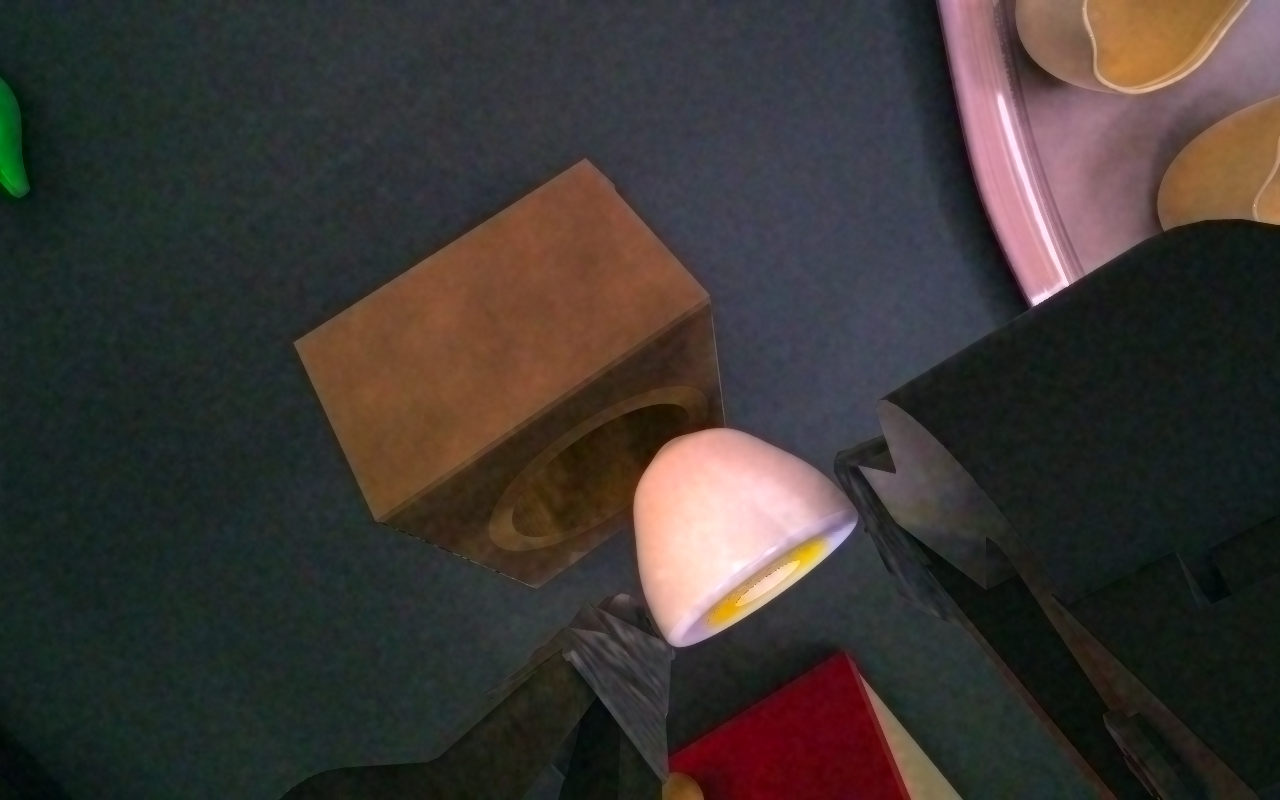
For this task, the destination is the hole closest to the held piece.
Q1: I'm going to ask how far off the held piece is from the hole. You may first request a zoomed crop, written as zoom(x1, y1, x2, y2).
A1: zoom(400, 210, 880, 690)
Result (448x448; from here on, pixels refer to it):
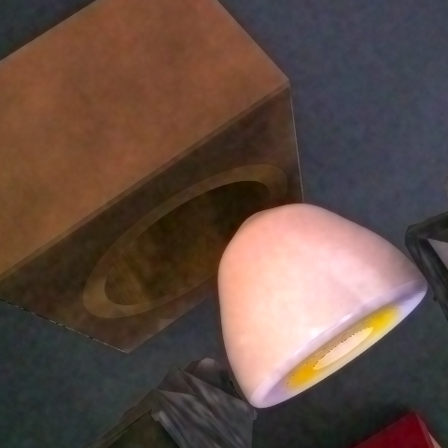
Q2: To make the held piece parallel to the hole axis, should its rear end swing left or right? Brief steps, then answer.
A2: Leading end at [251, 218]
30 mm back along its center line: [338, 342]
If it were straight, that would be at [343, 340]
The difference has a component of 5.2 px left
At about 5.41 px/mm, that's 5.2 / 5.41 = 1.0 mm
Its rear end leans asin(1.0 / 30) = 2° that way, so its leading end points right
Answer: right
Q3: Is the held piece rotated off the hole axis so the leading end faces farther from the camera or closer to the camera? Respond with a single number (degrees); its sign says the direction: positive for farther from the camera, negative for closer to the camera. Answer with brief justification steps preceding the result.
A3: If it were straight, the held piece would be seen about 70° from end-on
It's seen about 67° from end-on
Its rear end leans 70 - 67 = 3° closer to the camera, so its leading end points farther from the camera
Answer: +3
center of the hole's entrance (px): [191, 246]
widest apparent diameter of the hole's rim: 194 px
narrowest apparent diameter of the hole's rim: 71 px
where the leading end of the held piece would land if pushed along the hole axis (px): [243, 207]
